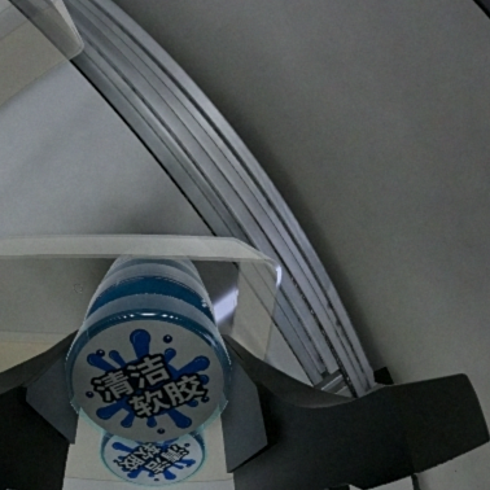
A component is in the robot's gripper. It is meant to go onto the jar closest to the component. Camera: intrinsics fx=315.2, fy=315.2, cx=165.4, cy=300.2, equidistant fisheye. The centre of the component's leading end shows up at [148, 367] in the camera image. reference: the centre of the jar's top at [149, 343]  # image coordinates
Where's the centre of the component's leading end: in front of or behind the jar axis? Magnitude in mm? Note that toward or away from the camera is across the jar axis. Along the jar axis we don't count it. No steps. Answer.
3.1 mm behind
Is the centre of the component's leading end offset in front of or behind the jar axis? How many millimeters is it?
3.1 mm behind
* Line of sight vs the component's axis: 32.8 degrees
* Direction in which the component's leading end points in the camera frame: [-0.02, -0.35, 0.94]
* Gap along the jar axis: 14.5 mm
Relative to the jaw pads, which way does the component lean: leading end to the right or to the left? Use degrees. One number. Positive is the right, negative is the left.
-0.8
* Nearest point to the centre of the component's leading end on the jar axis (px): [148, 360]
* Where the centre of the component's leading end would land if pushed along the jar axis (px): [149, 349]
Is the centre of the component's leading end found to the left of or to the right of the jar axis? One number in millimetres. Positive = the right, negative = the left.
0.2
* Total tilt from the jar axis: 0.8 degrees
